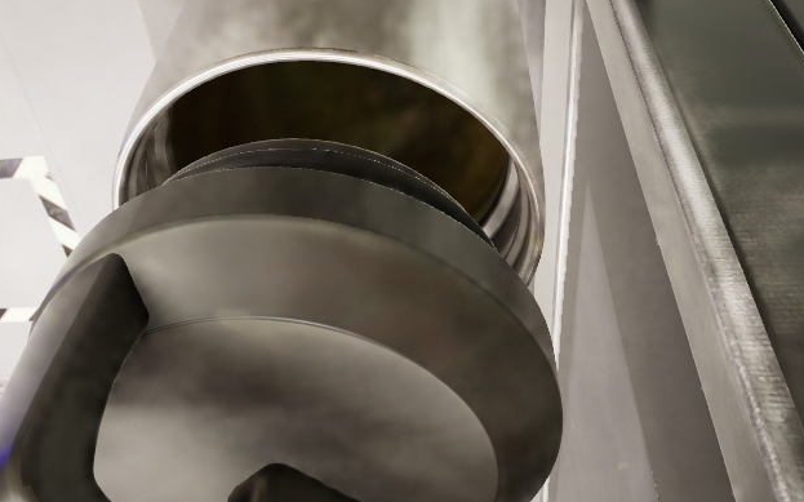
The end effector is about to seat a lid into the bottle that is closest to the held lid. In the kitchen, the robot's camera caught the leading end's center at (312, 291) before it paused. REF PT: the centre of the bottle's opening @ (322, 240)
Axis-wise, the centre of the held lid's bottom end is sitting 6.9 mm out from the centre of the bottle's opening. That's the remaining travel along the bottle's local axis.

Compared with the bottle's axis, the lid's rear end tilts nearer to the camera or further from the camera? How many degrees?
6° nearer
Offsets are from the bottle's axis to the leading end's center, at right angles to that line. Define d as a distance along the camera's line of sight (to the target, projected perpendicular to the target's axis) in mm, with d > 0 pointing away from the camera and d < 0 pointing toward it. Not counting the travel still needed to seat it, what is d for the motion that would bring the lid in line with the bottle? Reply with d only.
-6
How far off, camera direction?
6 mm too far from the camera.
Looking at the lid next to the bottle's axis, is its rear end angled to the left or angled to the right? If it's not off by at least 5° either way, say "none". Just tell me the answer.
none
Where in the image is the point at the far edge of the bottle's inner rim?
(304, 363)
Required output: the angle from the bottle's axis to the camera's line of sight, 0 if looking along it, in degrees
44
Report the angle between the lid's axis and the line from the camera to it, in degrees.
43
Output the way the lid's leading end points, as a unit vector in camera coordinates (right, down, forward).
[0.12, -0.62, 0.77]
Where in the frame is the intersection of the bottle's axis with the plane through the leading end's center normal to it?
(318, 269)
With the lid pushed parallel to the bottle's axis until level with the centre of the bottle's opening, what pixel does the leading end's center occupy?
(316, 262)
